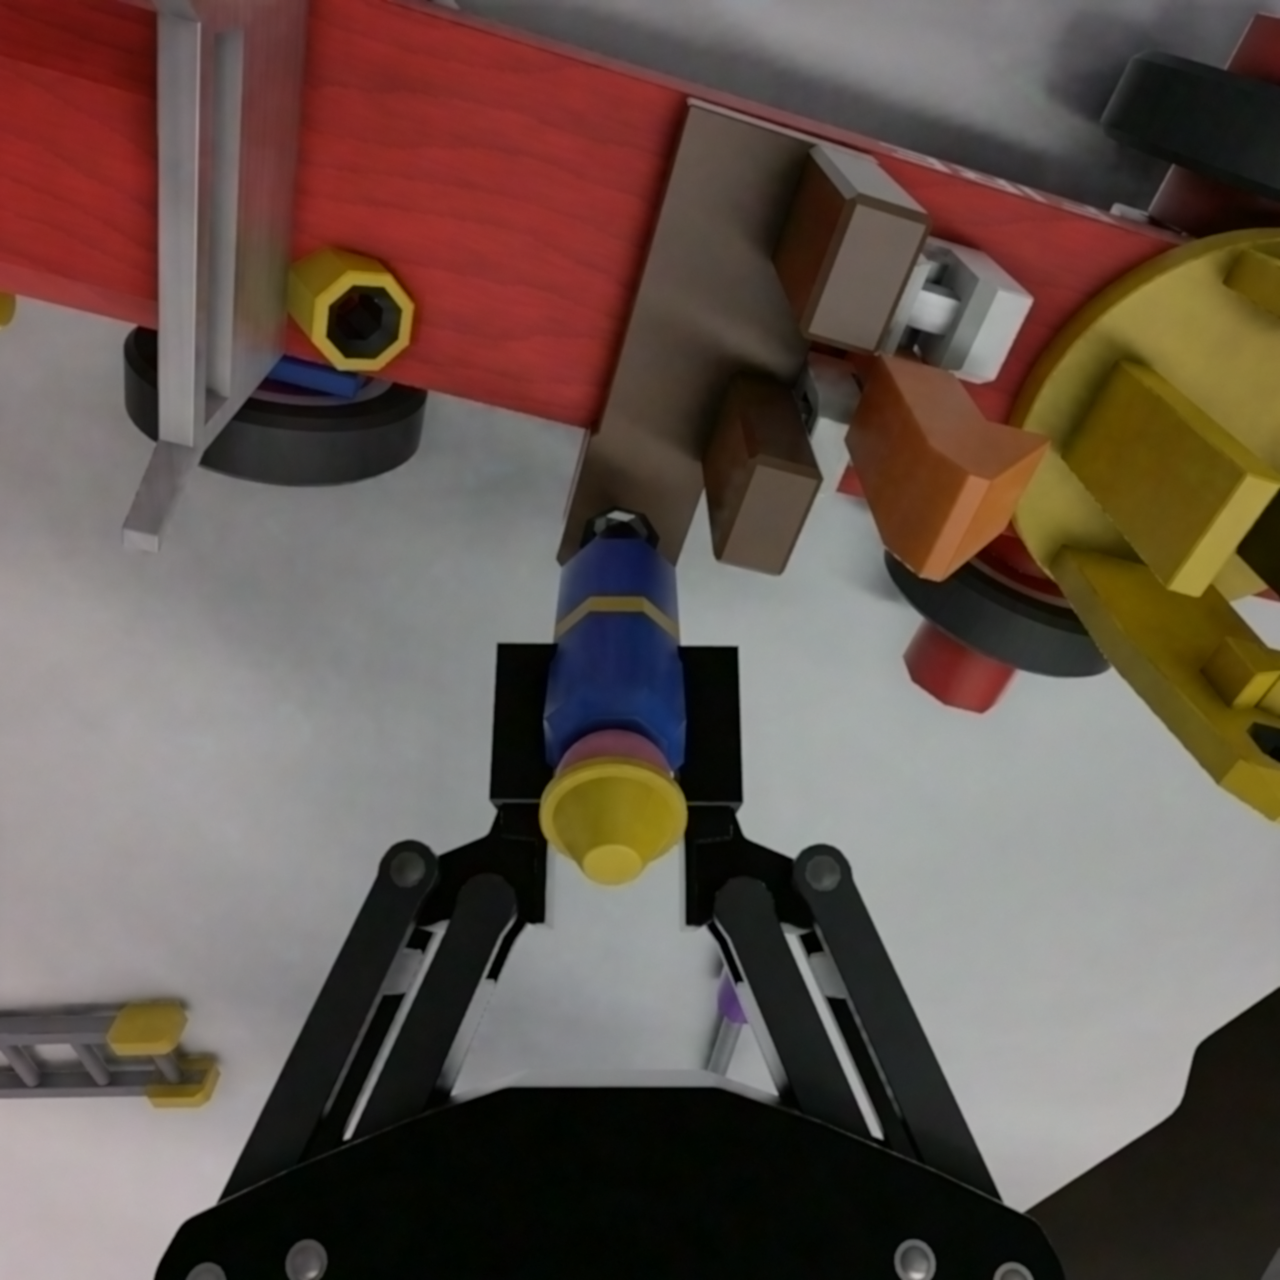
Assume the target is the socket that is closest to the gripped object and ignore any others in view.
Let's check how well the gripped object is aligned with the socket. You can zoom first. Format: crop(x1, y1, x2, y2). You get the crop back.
crop(490, 470, 740, 720)
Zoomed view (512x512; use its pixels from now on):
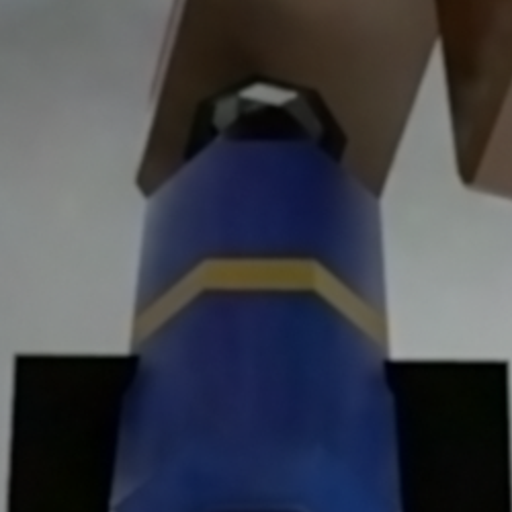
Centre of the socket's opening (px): [265, 148]
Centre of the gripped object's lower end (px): [266, 127]
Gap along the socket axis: 2.4 mm
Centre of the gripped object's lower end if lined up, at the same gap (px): [264, 164]
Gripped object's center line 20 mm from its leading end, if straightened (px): [261, 272]
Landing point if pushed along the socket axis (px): [266, 111]
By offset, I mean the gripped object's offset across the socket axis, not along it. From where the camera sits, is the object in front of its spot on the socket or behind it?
in front
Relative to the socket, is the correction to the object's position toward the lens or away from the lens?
Away from the lens
